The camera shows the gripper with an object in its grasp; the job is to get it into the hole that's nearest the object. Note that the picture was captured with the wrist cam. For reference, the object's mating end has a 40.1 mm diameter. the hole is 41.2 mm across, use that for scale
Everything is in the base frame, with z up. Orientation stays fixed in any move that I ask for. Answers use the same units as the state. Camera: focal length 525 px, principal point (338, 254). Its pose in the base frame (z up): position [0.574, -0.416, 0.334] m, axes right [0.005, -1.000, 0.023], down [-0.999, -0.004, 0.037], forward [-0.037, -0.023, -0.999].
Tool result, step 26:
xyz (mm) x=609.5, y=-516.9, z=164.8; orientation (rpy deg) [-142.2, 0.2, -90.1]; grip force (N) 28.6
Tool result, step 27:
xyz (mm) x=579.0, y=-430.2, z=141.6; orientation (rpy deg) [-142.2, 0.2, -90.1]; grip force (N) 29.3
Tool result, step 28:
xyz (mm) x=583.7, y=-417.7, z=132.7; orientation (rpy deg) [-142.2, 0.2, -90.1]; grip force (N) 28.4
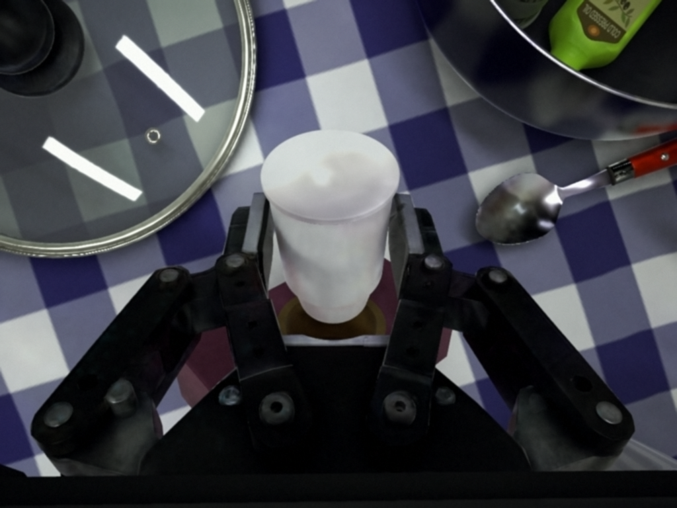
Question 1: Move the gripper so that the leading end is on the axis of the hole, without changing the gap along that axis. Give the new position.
x=584.0, y=-416.7, z=132.3

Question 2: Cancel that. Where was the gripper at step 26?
x=609.5, y=-516.9, z=164.8
